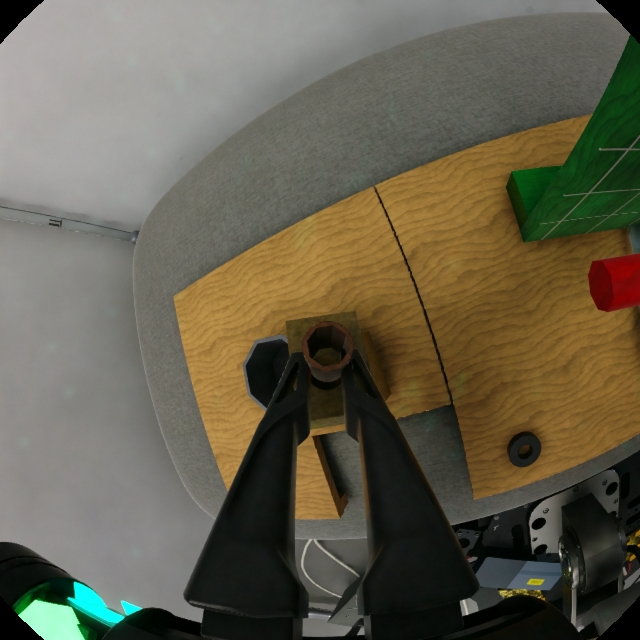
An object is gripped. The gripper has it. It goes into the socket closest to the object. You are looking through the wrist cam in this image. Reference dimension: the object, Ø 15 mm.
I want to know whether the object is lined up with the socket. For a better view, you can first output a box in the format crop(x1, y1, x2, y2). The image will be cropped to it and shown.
crop(240, 260, 400, 420)
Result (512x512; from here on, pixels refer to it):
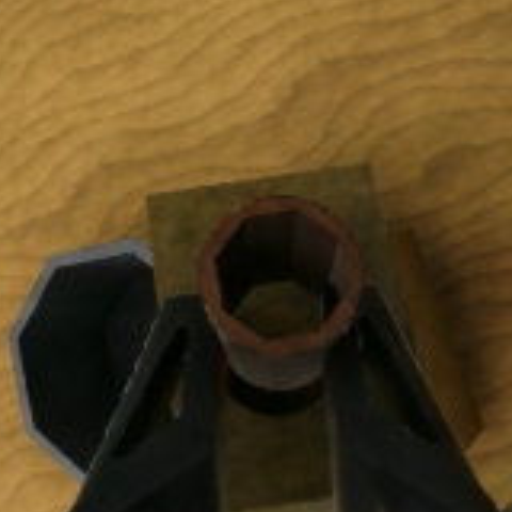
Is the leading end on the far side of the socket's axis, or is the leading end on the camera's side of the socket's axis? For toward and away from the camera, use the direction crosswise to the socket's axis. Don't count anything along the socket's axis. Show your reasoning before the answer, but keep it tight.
Leading end at (280, 329), socket at (276, 358)
Gap along the axis ≈ 16.4 mm
Pushed straight in, it lands at (278, 372)
Its miss has a component of 13.1 px towards the camera
Scale that way ≈ 6.85 px/mm
Offset = 13.1 / 6.85 = 1.9 mm
=> camera's side
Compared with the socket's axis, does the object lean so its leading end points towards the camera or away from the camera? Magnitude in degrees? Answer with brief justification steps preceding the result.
If it were straight, the object would be seen about 21° from end-on
It's seen about 9° from end-on
Its tail end leans 21 - 9 = 12° towards the camera, so its leading end points away from the camera
=> away, 12 deg
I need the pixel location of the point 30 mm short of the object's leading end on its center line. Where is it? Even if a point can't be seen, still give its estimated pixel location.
(281, 273)
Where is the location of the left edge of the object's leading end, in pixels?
(218, 327)
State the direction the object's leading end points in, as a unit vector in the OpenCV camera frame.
[0.02, 0.31, 0.95]
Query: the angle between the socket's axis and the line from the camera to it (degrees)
19 deg
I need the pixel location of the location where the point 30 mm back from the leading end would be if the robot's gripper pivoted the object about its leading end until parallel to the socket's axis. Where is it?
(283, 210)
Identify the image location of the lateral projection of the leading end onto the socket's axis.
(276, 314)
